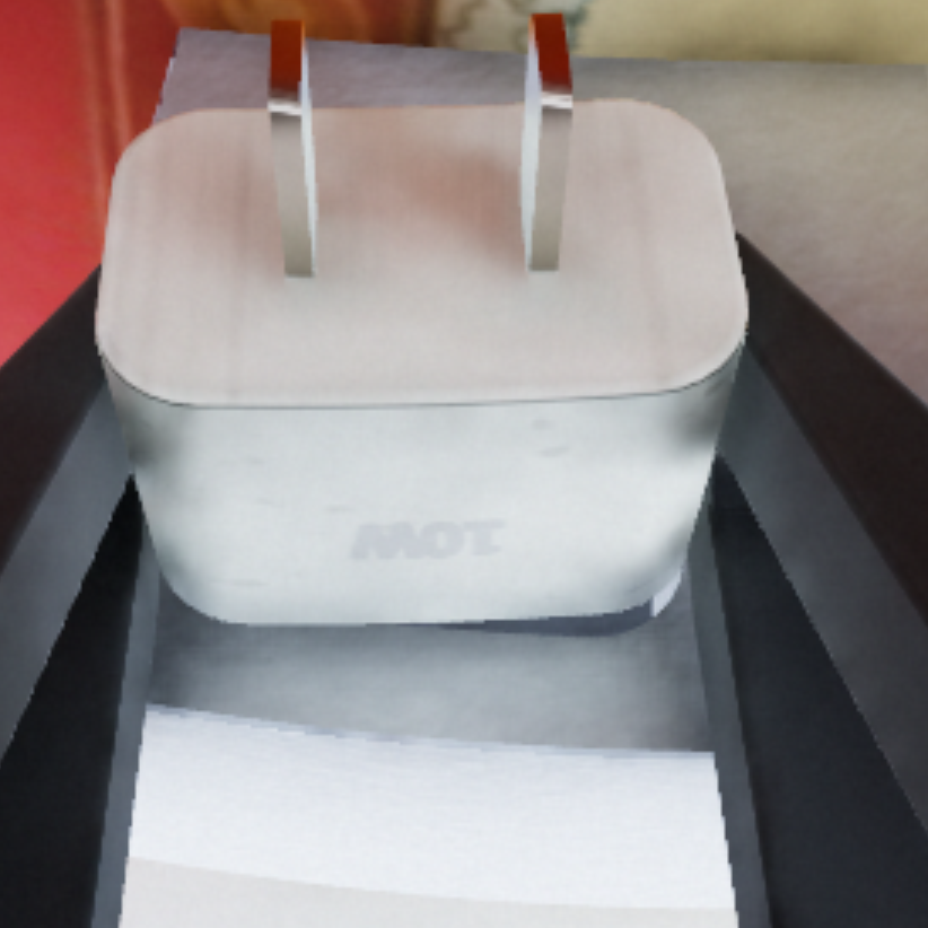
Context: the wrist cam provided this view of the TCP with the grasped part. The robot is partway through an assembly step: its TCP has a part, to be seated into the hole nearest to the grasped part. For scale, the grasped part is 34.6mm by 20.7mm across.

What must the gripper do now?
Twist the part 8° clockwise, as seen from its rear end. Shift the part 1.5 mm to the far side. Then push it straight in.
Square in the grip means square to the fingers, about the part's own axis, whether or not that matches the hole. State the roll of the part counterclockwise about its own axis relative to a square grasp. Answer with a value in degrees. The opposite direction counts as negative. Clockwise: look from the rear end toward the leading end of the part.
1
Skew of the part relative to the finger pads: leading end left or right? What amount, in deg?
Right, 1°
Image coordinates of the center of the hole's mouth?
(424, 487)
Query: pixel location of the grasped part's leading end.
(421, 494)
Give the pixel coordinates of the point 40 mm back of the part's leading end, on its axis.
(419, 132)
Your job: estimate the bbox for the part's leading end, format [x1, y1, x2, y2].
[160, 363, 683, 630]
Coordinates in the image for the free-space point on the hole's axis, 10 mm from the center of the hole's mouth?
(420, 422)
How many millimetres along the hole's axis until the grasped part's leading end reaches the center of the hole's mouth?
2.0 mm
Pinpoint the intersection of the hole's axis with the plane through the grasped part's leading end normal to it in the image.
(423, 475)
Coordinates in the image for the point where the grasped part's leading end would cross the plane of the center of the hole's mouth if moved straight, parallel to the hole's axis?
(422, 507)
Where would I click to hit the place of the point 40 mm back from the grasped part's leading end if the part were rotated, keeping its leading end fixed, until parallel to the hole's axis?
(401, 148)
